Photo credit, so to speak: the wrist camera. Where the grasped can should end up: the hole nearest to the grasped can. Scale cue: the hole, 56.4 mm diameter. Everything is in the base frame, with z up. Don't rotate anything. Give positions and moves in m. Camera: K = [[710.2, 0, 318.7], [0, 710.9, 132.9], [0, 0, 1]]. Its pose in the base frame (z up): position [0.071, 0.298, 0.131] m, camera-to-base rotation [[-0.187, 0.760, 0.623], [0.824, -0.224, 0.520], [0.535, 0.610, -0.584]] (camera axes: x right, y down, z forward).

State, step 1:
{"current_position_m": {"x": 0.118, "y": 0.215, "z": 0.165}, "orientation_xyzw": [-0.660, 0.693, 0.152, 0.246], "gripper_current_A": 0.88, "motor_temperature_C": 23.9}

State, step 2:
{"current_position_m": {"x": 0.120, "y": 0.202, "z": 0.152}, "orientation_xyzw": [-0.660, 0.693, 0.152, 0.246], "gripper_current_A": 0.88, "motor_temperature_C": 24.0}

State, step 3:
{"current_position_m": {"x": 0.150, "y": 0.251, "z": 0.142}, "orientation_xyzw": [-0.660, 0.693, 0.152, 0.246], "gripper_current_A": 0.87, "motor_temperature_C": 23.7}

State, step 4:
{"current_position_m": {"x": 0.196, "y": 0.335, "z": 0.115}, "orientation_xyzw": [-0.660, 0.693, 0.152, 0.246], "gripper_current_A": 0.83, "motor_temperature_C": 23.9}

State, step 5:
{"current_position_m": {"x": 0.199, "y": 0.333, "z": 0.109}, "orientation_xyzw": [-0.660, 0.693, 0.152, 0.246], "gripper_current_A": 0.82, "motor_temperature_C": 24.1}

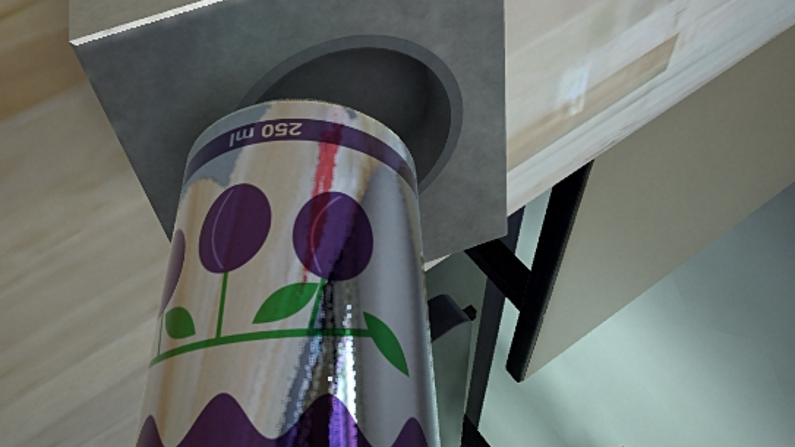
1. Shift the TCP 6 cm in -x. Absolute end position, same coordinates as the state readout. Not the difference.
{"x": 0.139, "y": 0.333, "z": 0.109}

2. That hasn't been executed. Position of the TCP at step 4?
{"x": 0.196, "y": 0.335, "z": 0.115}
